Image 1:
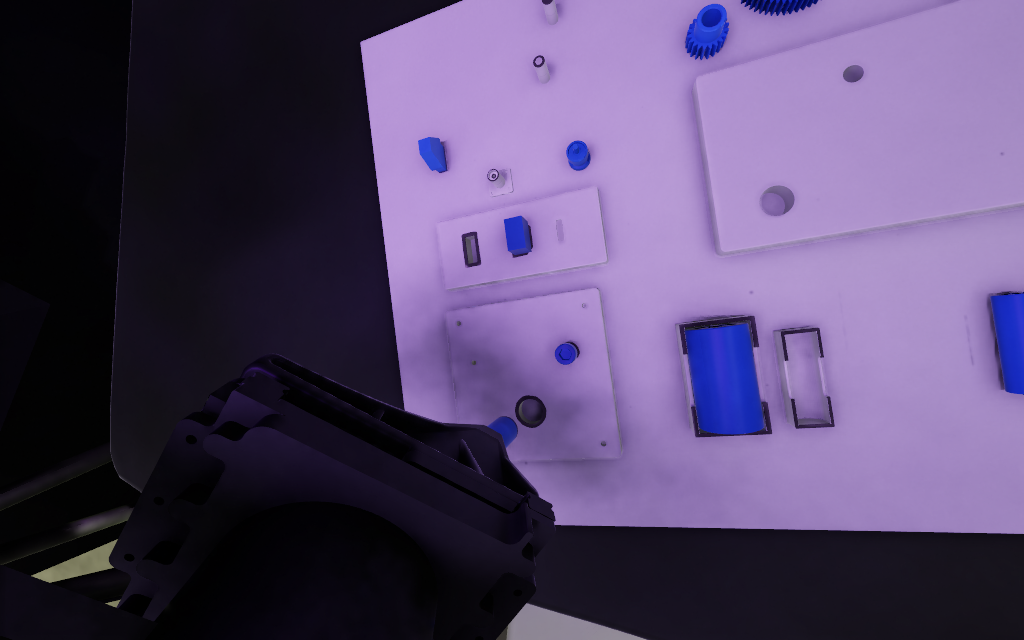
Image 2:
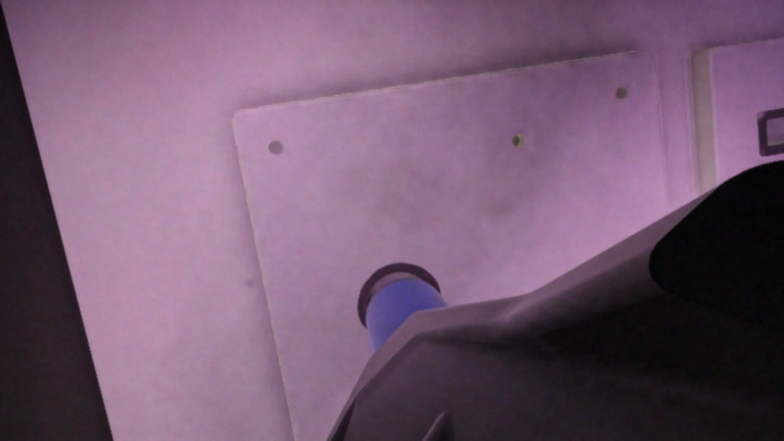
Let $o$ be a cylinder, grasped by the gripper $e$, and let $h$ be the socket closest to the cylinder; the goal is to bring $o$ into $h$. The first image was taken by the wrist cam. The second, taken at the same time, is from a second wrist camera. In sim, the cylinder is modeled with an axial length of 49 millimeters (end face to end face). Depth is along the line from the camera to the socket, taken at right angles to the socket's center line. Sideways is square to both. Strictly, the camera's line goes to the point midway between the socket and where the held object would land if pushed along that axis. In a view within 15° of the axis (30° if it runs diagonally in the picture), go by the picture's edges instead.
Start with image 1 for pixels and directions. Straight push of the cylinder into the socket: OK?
Not yet. Shift the cylinder 7.5 mm right and 3.5 mm up in the image. Then slide it straight in.
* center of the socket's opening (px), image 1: (530, 411)
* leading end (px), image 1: (505, 429)
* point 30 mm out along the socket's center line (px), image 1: (518, 423)
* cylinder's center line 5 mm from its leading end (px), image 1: (502, 431)
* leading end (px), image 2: (406, 316)
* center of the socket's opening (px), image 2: (399, 304)
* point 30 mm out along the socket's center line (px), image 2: (421, 346)
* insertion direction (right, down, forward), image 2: [-0.13, -0.14, 0.98]
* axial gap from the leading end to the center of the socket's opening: 32.9 mm
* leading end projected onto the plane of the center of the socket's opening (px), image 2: (385, 277)
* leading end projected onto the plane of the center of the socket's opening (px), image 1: (520, 415)
